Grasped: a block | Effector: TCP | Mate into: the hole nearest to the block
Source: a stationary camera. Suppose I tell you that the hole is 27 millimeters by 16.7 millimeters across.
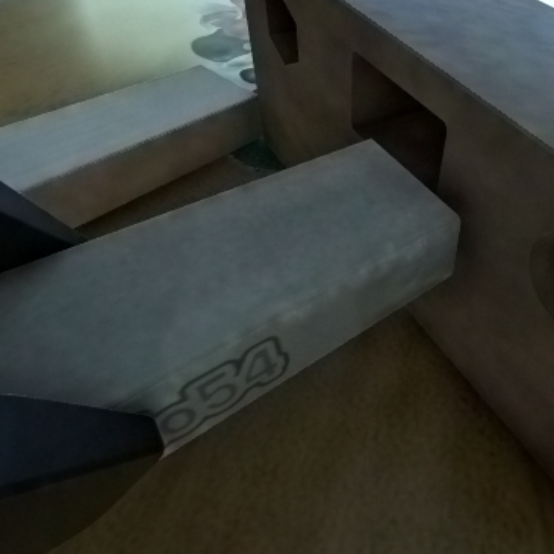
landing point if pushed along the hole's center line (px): x=425, y=199

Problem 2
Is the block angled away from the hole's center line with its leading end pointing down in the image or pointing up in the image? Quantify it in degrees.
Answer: up, 3°

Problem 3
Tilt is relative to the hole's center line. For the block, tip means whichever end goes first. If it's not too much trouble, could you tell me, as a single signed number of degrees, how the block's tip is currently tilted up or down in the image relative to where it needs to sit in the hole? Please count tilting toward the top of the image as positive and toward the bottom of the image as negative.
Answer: +3°
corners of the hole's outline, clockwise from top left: x=352, y=48, x=448, y=124, x=434, y=206, x=351, y=127

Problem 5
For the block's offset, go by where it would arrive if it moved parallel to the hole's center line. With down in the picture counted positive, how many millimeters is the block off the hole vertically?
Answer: 13.9 mm

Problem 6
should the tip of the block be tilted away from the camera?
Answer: yes

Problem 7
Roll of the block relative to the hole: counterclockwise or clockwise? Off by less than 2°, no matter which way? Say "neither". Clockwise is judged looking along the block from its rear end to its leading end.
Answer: neither
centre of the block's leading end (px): x=410, y=205

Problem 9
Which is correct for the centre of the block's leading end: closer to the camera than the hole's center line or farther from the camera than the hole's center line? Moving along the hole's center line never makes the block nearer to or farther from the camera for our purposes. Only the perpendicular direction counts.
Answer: closer
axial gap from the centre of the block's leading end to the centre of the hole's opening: 3.1 mm
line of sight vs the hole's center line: 60°
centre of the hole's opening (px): x=392, y=126
